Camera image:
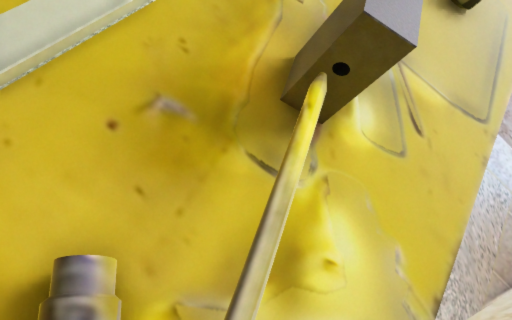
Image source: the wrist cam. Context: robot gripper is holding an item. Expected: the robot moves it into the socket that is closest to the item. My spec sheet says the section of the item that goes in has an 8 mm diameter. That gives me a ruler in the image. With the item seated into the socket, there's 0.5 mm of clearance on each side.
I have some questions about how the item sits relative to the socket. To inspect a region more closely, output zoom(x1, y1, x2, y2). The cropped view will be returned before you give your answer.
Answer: zoom(230, 0, 370, 140)
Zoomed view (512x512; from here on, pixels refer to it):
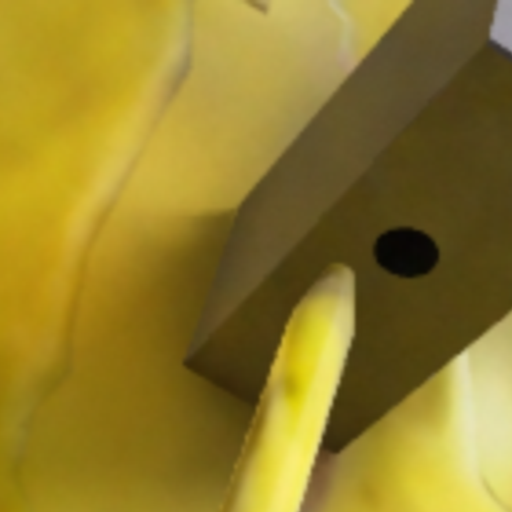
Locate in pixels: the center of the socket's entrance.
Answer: (406, 252)
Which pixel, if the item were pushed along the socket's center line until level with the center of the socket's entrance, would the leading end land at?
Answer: (362, 196)
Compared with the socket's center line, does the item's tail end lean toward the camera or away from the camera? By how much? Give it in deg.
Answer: toward, 10 degrees
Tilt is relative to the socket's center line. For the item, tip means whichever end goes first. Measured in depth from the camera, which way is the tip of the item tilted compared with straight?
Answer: Away from the camera
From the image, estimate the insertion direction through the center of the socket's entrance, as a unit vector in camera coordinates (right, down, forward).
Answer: [0.29, -0.80, 0.53]
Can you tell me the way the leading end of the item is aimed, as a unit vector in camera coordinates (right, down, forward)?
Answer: [0.30, -0.69, 0.66]
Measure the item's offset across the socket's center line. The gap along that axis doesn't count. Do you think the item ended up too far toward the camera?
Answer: Yes
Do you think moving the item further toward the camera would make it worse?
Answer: Yes
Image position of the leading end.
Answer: (338, 276)
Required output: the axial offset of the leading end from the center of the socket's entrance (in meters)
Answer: 0.016 m
